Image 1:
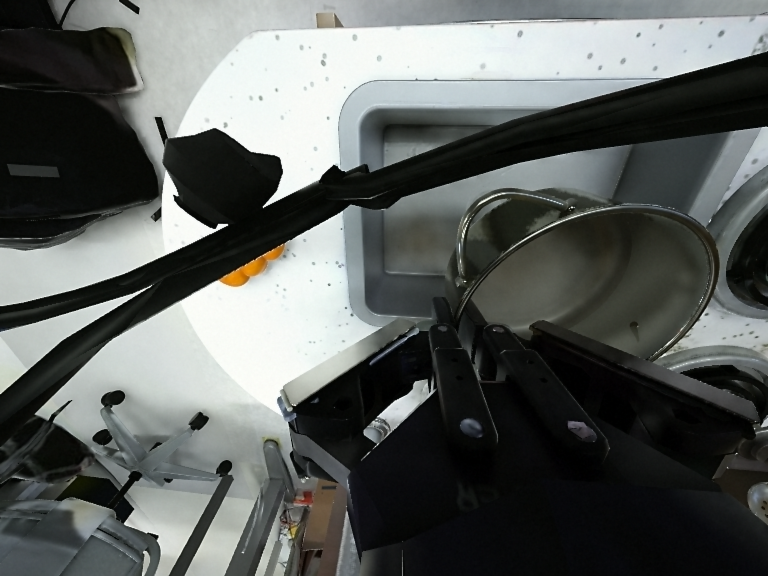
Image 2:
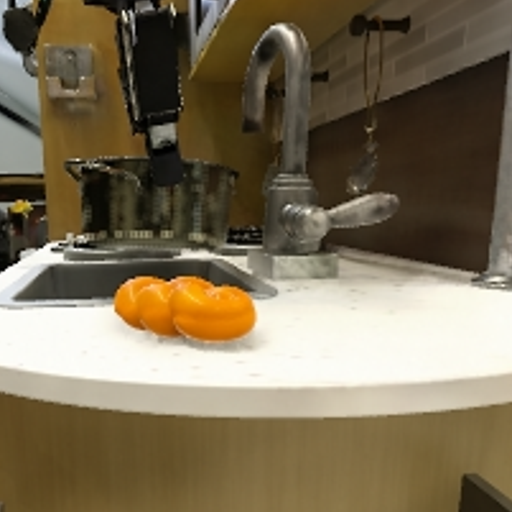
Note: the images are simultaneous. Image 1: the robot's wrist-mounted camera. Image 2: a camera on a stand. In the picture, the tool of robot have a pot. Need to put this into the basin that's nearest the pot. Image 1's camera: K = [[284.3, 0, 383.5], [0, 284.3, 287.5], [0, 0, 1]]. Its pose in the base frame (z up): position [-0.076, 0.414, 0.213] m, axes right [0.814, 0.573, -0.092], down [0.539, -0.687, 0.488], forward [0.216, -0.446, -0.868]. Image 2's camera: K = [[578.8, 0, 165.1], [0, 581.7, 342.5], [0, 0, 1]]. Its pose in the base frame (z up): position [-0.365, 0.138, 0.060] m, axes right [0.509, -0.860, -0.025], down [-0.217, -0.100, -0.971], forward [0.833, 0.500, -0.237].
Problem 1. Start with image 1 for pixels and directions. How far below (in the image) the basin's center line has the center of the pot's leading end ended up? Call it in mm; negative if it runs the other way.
18
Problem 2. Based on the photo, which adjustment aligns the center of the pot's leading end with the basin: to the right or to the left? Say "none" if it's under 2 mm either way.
left
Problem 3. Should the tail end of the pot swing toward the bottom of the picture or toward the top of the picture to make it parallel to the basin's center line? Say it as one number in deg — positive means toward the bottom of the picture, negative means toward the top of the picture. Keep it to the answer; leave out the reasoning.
-4
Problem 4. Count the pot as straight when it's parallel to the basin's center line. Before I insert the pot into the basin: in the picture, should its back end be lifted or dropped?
Lifted
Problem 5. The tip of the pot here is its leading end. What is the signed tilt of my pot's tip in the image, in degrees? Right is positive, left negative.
-6°
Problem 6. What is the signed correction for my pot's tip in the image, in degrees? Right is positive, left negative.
6°
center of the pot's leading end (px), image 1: [524, 268]
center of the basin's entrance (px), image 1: [512, 234]
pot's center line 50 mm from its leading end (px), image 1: [562, 312]
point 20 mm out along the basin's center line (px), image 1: [521, 244]
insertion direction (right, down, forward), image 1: [0.09, -0.49, 0.87]
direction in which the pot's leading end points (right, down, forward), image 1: [-0.02, -0.55, 0.83]
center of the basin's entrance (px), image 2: [132, 275]
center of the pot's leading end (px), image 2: [154, 249]
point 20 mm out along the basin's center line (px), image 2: [132, 250]
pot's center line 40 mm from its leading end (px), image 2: [156, 199]
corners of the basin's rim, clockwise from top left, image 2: [6, 302], [50, 263], [209, 258], [262, 292]
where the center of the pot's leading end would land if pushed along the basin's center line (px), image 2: [154, 273]
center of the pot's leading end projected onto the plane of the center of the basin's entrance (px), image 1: [516, 257]
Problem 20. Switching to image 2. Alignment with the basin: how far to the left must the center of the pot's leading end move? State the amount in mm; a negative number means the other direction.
18
